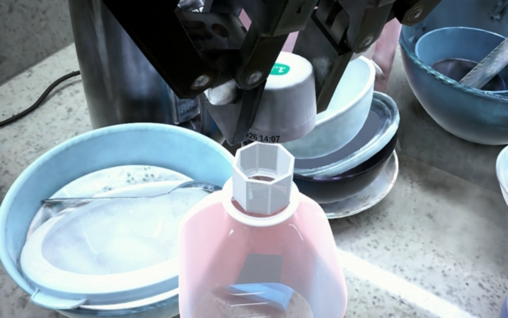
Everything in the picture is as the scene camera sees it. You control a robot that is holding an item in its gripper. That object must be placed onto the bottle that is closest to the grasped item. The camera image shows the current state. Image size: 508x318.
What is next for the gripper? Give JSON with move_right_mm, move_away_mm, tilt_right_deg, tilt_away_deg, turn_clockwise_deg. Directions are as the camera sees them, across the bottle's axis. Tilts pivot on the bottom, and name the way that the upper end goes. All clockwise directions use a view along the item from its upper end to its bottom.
{"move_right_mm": -3.6, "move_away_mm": -2.3, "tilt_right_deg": 5, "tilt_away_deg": -7, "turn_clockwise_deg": 0}
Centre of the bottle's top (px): (263, 161)
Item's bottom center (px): (274, 120)
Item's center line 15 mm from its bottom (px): (273, 85)
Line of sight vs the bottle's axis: 46 deg
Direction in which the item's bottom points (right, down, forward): [0.06, 0.80, 0.60]
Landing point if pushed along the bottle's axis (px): (272, 158)
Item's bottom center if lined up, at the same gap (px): (265, 123)
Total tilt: 8 deg
